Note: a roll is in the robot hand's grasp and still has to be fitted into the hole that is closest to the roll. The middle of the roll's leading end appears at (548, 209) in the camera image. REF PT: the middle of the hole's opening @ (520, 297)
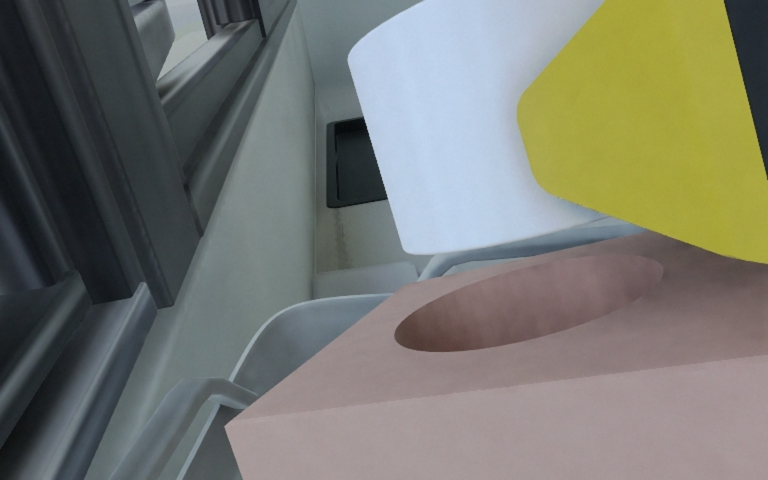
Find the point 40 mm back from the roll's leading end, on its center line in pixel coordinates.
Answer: (498, 23)
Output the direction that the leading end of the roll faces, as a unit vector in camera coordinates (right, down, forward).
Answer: [0.28, 0.95, 0.10]
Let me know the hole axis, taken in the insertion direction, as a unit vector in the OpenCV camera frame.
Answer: [0.30, 0.95, 0.10]
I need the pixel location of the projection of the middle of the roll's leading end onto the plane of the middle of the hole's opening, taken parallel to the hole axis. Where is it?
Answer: (574, 301)
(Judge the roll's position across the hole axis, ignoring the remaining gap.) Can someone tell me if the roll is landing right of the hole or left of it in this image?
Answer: It's landing right of it.
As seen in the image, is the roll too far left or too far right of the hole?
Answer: Too far right
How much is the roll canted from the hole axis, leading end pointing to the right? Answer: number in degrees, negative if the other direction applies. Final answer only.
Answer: -0.9
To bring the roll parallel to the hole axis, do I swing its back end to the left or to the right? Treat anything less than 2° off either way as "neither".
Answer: neither
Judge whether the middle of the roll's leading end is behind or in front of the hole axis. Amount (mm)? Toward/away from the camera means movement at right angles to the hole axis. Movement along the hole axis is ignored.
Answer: in front, 14.0 mm
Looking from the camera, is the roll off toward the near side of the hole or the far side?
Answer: Near side
